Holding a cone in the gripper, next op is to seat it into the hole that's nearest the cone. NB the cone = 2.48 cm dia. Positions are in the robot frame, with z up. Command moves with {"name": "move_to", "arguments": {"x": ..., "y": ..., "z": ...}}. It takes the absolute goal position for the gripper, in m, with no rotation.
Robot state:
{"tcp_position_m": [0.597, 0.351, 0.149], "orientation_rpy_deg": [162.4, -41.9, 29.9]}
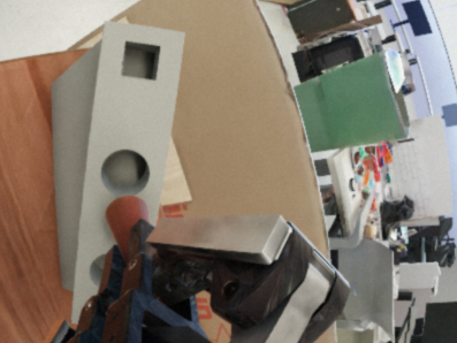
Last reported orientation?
[162.4, -41.9, 29.9]
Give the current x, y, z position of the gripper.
[0.597, 0.351, 0.149]
